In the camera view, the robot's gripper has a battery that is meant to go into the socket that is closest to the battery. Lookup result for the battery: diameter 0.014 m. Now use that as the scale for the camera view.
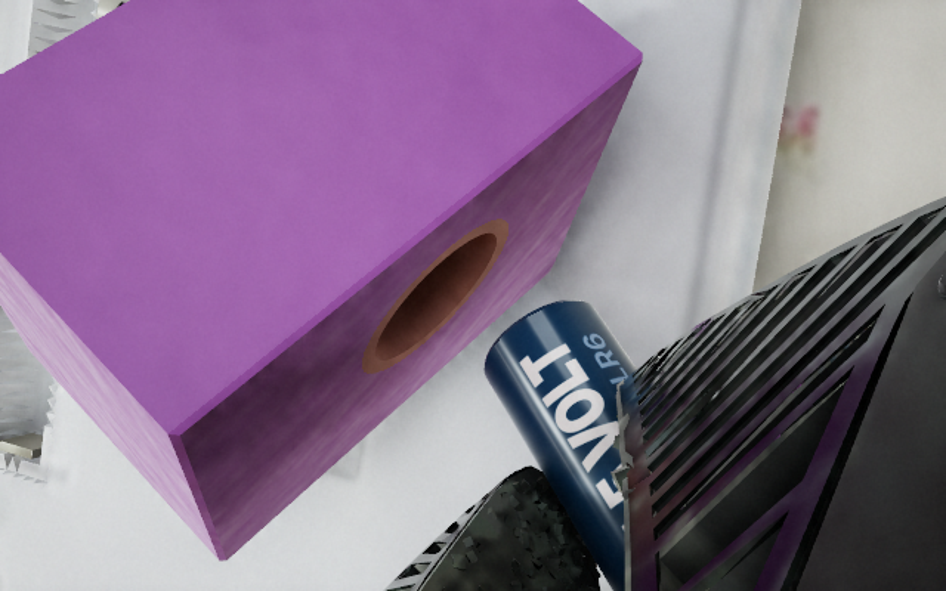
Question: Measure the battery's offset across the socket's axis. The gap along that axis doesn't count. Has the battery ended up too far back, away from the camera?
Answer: Yes
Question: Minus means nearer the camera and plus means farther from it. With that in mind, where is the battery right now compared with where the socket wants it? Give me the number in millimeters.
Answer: +3 mm
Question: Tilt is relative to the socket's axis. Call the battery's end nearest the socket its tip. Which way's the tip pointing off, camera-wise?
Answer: Away from the camera.
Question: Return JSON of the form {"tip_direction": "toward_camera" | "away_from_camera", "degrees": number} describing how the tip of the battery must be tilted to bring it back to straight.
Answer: {"tip_direction": "toward_camera", "degrees": 18}
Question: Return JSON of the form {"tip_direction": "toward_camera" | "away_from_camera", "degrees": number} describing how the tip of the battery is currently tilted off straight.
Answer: {"tip_direction": "away_from_camera", "degrees": 18}
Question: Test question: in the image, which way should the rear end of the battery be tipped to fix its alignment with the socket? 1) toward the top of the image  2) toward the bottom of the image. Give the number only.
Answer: 1
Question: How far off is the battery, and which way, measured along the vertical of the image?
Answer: 4 mm toward the top
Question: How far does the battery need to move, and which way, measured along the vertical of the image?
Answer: 4 mm toward the bottom
